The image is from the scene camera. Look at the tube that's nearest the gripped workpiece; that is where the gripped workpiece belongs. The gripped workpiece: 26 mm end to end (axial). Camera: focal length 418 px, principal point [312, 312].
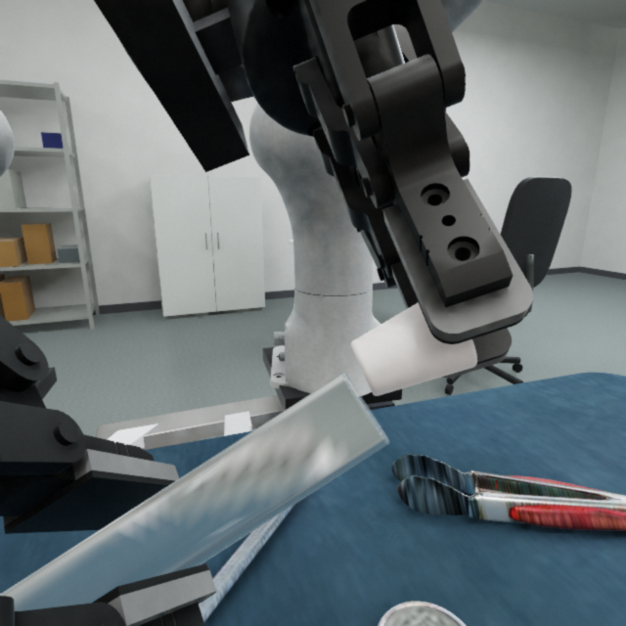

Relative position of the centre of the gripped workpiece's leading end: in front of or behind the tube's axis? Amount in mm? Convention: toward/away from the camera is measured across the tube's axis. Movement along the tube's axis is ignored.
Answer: Unclear from this view: somewhere between 6.0 mm in front and 19.0 mm behind. A closer look or another angle would help.

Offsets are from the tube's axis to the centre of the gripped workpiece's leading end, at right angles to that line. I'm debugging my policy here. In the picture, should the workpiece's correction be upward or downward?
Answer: Downward

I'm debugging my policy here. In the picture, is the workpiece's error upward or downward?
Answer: Upward

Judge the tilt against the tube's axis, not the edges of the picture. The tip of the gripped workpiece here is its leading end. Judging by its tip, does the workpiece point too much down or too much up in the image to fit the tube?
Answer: up

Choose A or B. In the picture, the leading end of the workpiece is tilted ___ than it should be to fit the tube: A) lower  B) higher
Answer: B

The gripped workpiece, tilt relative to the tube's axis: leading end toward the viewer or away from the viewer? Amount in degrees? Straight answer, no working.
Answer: 1 degree away

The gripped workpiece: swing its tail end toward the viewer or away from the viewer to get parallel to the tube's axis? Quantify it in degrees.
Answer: 1 degree away

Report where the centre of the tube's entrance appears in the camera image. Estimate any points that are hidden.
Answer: [366, 406]

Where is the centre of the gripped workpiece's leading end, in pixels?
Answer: [361, 369]

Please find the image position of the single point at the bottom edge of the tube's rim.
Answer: [387, 438]

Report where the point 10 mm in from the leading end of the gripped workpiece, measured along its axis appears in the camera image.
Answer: [397, 353]

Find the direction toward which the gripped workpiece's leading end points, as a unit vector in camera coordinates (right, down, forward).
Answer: [-0.91, 0.41, 0.06]

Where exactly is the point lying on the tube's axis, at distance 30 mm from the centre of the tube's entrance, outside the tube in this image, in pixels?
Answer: [464, 343]

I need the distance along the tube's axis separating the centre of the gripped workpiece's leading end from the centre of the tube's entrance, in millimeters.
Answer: 4.0

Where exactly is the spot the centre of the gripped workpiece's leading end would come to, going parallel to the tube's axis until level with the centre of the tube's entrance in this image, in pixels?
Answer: [348, 378]

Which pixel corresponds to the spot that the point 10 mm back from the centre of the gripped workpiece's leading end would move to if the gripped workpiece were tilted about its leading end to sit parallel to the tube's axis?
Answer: [394, 348]

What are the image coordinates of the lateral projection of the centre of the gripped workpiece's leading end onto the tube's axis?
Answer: [380, 397]
